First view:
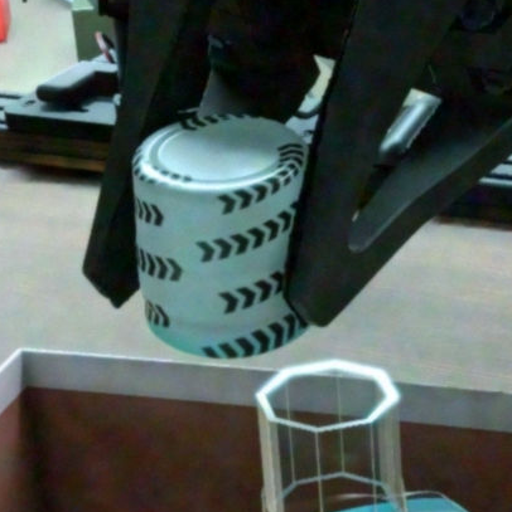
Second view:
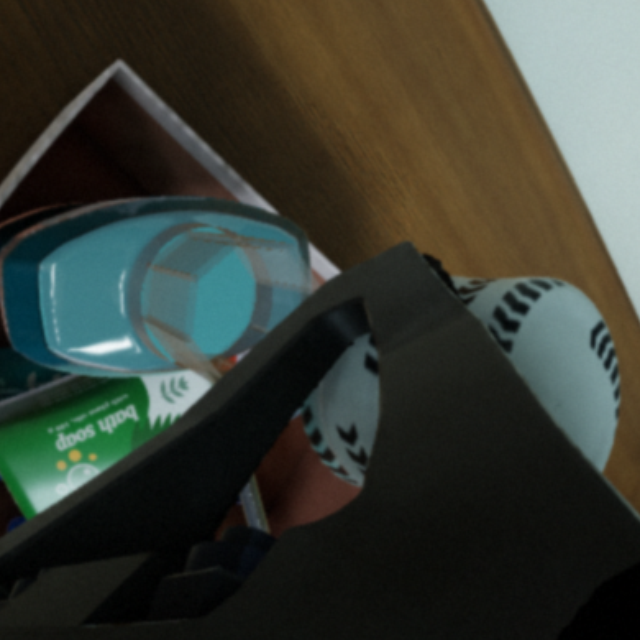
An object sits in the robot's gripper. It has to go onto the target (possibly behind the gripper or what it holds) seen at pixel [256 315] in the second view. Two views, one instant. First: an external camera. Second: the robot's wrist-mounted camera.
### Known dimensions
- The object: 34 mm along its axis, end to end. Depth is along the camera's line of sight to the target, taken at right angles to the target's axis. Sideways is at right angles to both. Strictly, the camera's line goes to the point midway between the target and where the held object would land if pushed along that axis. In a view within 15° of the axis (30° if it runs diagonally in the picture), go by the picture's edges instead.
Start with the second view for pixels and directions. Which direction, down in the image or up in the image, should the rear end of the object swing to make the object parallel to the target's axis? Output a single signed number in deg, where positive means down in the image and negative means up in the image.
7.2
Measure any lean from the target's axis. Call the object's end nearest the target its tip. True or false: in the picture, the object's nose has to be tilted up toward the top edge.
True
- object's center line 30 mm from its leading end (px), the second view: (534, 402)
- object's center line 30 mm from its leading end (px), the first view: (222, 169)
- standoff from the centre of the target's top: 16.5 mm
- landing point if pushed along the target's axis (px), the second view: (327, 366)
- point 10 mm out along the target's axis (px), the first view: (323, 348)
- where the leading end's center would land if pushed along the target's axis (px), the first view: (240, 390)
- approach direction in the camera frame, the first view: [0.06, 0.90, 0.42]
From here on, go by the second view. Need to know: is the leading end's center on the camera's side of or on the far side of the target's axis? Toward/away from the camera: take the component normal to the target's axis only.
far side
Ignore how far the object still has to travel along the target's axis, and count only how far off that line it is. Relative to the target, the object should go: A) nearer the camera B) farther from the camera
A
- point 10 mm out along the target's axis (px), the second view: (285, 324)
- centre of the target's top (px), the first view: (327, 395)
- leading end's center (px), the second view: (383, 385)
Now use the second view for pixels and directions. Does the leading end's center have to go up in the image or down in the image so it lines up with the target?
up
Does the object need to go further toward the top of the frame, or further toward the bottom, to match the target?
Further toward the top
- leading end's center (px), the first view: (233, 312)
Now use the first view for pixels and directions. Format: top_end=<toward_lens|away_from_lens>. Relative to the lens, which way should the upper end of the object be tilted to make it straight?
top_end=away_from_lens
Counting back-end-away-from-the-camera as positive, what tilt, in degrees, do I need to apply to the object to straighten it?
7.2 degrees
